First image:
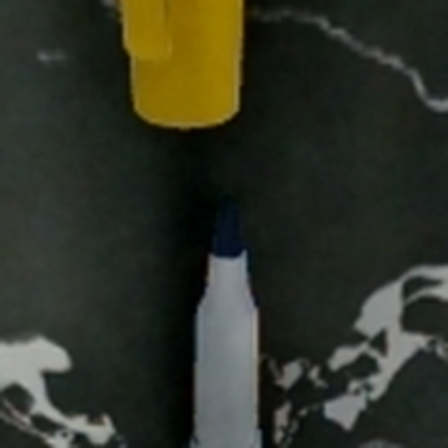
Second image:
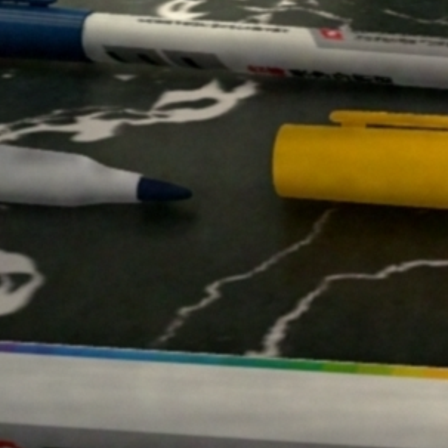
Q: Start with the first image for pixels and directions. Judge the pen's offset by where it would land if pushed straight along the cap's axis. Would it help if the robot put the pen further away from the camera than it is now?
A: No
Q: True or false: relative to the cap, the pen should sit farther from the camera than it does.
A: False
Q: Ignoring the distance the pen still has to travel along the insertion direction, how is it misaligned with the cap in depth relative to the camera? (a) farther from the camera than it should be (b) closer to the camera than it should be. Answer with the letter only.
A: a
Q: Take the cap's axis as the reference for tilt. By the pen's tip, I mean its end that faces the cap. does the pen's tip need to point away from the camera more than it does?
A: no
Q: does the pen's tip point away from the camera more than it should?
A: yes
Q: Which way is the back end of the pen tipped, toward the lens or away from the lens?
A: Toward the lens
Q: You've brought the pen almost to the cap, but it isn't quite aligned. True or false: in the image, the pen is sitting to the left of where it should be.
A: False
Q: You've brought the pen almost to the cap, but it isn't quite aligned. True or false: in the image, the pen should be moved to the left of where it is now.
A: True
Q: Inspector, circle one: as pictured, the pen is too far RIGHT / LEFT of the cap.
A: Right
